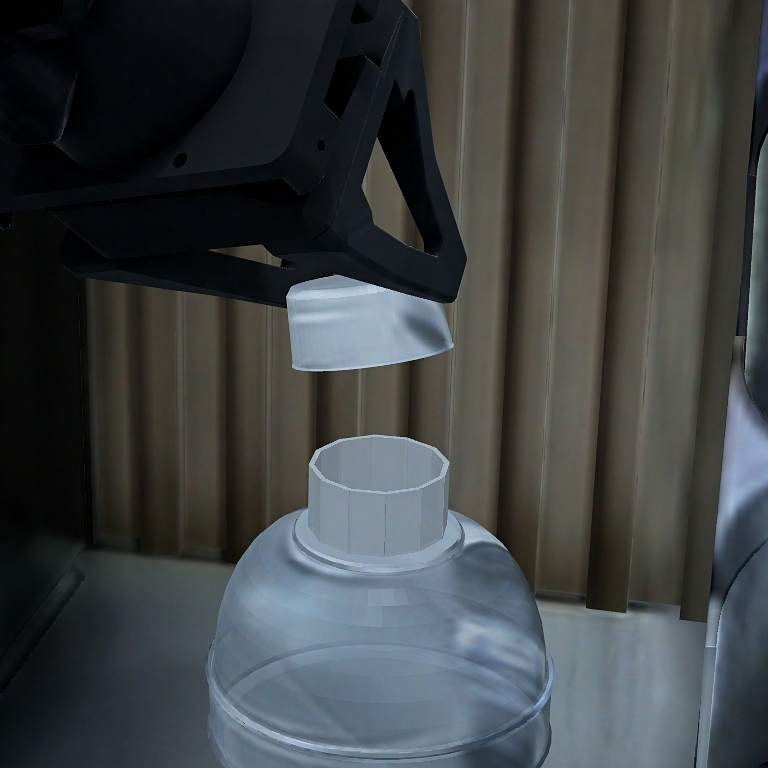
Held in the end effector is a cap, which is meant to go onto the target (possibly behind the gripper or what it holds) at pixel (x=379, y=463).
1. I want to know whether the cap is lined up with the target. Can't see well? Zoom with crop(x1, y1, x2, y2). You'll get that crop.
crop(180, 170, 550, 540)
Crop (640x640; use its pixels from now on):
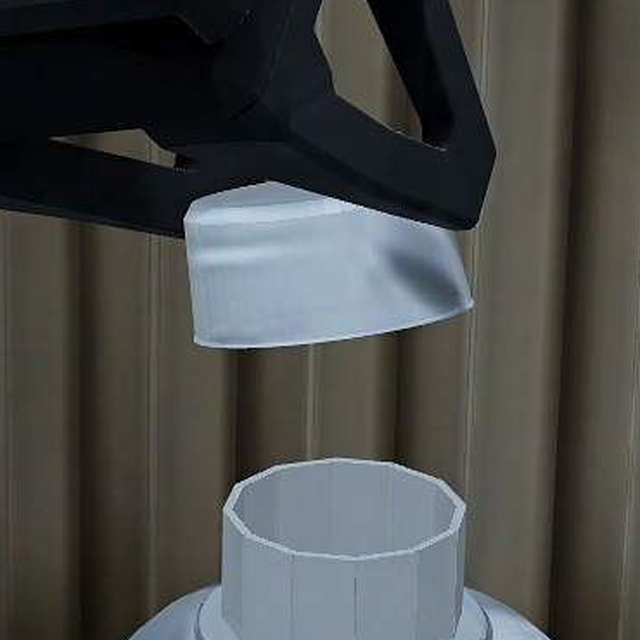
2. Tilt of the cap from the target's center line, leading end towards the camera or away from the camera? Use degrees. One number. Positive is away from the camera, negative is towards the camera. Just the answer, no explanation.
-14
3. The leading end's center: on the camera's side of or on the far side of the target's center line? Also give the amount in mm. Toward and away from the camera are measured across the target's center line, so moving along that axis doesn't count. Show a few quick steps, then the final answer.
Leading end at (333, 320), target at (344, 507)
Gap along the axis ≈ 23.0 mm
Pushed straight on, it lands at (330, 459)
Its miss has a component of 47.4 px away from the camera
Scale that way ≈ 2.72 px/mm
Offset = 47.4 / 2.72 = 17.4 mm
Final answer: Far side, 17.4 mm
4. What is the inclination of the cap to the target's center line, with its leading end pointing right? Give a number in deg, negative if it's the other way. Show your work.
Leading end at (333, 320)
10 mm back along its center line: (325, 255)
If it were straight, that would be at (335, 258)
The difference has a component of 10.3 px left
At about 6.63 px/mm, that's 10.3 / 6.63 = 1.6 mm
Its top leans asin(1.6 / 10) = 9° that way, so its leading end points right
Final answer: 9
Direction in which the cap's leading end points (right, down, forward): [0.13, 0.98, 0.15]
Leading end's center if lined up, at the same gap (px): (348, 364)
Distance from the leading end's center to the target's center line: 17.6 mm
